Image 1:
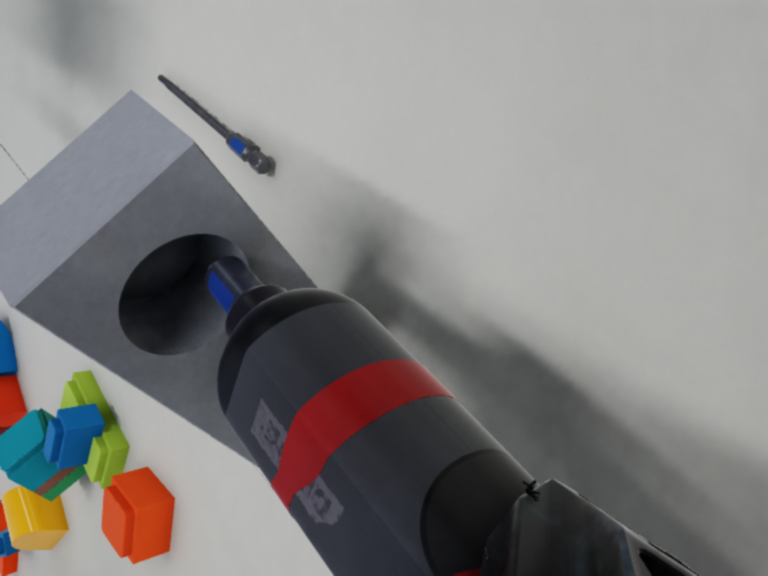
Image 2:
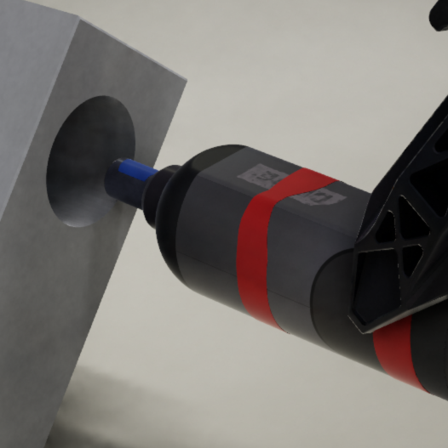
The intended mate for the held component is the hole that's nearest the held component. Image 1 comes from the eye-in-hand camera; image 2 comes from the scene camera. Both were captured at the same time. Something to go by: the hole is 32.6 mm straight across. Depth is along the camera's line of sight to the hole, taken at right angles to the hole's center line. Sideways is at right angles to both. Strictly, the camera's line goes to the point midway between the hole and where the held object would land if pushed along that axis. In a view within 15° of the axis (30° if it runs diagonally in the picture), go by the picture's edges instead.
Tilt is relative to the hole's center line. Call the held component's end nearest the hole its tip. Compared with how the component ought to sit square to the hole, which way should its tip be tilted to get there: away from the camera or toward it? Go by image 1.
Away from the camera

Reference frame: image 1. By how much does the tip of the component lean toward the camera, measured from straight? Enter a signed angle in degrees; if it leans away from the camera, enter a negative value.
4°

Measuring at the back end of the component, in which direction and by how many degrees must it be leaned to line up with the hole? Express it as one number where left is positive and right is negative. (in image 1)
-3°

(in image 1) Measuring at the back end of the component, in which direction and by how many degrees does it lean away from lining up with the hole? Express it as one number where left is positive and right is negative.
+3°
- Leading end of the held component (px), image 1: (224, 273)
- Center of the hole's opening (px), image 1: (188, 296)
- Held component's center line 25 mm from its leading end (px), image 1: (277, 338)
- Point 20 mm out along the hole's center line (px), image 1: (229, 342)
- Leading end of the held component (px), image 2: (118, 177)
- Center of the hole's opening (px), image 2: (91, 161)
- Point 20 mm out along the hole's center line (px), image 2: (155, 182)
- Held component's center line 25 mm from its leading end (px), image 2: (192, 207)
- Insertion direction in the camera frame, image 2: [-0.76, -0.25, 0.60]
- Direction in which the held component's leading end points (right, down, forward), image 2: [-0.70, -0.29, 0.65]
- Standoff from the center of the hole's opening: 2.0 mm
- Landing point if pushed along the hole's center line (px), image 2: (112, 175)
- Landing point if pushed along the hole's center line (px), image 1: (220, 269)

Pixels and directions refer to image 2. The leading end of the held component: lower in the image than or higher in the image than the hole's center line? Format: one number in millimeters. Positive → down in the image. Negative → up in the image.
1.6
